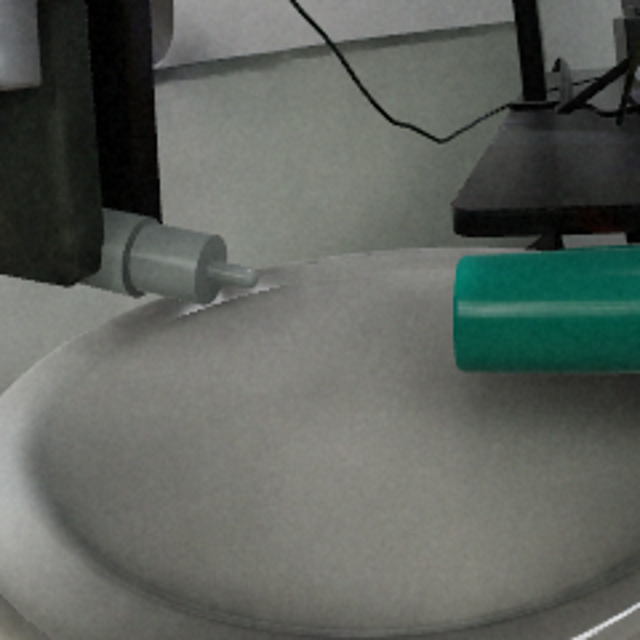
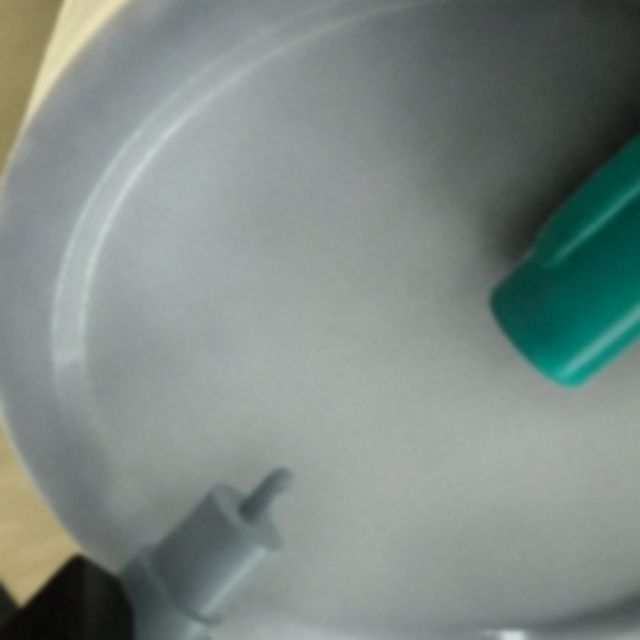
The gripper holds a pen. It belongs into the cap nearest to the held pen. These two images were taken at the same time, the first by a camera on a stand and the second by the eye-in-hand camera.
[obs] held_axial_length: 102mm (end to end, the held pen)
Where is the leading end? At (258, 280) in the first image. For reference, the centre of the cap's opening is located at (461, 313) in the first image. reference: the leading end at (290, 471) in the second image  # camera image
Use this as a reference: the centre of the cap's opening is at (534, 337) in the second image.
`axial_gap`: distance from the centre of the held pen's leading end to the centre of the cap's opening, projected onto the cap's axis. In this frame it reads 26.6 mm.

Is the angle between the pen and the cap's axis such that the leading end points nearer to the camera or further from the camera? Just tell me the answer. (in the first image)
Further

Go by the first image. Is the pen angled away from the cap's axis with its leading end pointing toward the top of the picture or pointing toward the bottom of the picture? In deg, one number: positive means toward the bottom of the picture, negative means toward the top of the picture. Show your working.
Leading end at (258, 280)
20 mm back along its center line: (125, 251)
If it were straight, that would be at (126, 279)
The difference has a component of 27.2 px toward the top of the picture
At about 7.17 px/mm, that's 27.2 / 7.17 = 3.8 mm
Its back end leans asin(3.8 / 20) = 11° that way, so its leading end points toward the bottom of the picture
Answer: 11

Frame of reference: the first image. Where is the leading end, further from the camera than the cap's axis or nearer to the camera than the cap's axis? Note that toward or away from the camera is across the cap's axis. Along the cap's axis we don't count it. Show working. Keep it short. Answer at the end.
The first image: leading end at (258, 280), cap at (461, 313)
The second image: leading end at (290, 471), cap at (534, 337)
Let g be the gap along the axis, d the offset away from the first image's camera, and s the offset downward in the first image
s ≈ -4.0 mm
In the first image it looks 25.5 mm out along the axis: 0.99 g - 0.14 d = 25.5
In the second image it looks -5.8 mm across the axis (down is positive): -0.99 d - 0.16 s = -5.8
Solving: g = 26.7 mm, d = 6.5 mm
Answer: Further
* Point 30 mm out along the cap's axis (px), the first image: (209, 311)
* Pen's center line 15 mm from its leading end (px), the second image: (194, 573)
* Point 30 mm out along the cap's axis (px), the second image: (323, 520)
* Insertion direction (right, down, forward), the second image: [0.62, -0.65, -0.44]
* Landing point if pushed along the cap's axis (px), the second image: (478, 302)
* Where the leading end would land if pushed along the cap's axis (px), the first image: (469, 277)
